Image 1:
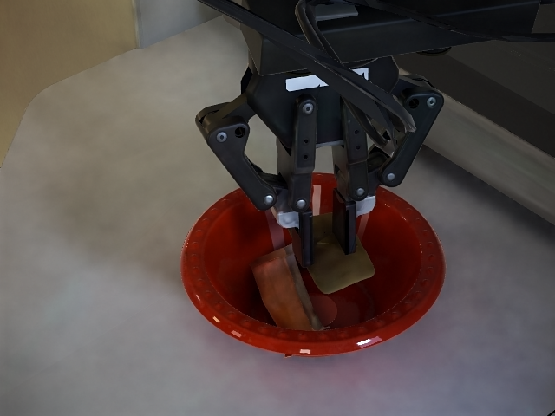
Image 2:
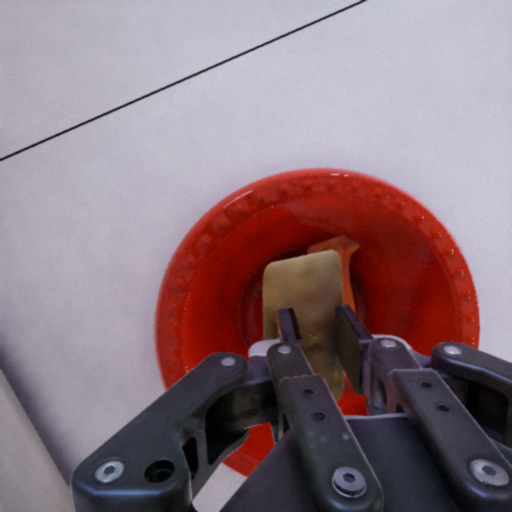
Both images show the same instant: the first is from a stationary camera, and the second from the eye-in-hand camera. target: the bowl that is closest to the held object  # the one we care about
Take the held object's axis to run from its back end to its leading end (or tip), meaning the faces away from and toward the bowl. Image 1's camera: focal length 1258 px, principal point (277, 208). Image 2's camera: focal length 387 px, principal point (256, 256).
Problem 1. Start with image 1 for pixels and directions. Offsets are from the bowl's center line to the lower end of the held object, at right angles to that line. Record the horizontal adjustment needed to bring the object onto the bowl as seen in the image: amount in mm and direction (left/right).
10.3 mm left
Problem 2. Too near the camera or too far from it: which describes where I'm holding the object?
Too near the camera.
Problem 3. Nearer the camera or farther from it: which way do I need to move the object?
Farther from it.
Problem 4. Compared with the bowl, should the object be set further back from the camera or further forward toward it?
Further back
